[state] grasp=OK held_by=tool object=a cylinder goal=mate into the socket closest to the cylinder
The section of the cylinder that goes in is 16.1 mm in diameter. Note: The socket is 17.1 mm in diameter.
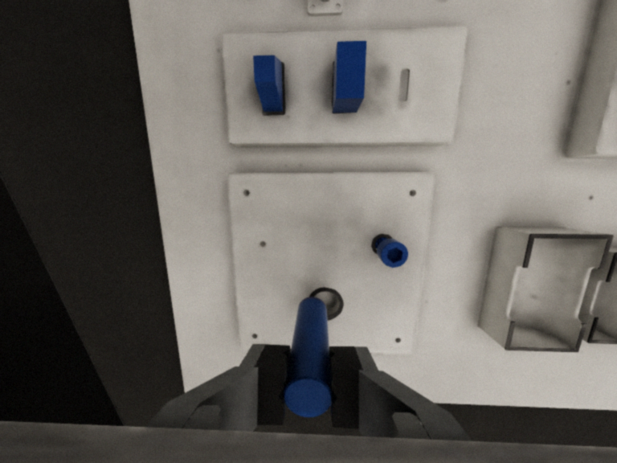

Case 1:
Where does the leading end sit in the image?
[312, 309]
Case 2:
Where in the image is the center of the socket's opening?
[325, 304]
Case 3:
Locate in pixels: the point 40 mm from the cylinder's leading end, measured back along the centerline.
[309, 370]
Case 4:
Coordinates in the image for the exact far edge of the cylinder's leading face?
[312, 322]
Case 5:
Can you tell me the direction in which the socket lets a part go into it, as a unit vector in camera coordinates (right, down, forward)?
[0.04, -0.20, 0.98]
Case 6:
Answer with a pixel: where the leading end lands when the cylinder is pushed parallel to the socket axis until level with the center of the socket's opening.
[312, 300]
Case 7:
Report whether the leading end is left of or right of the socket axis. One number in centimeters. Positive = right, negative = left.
-0.77
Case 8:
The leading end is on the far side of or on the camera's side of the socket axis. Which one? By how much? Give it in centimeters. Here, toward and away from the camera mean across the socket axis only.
camera's side, 0.27 cm
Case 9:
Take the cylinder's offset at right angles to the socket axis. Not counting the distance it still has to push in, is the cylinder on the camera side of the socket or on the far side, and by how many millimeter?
On the camera side, 2.7 mm.
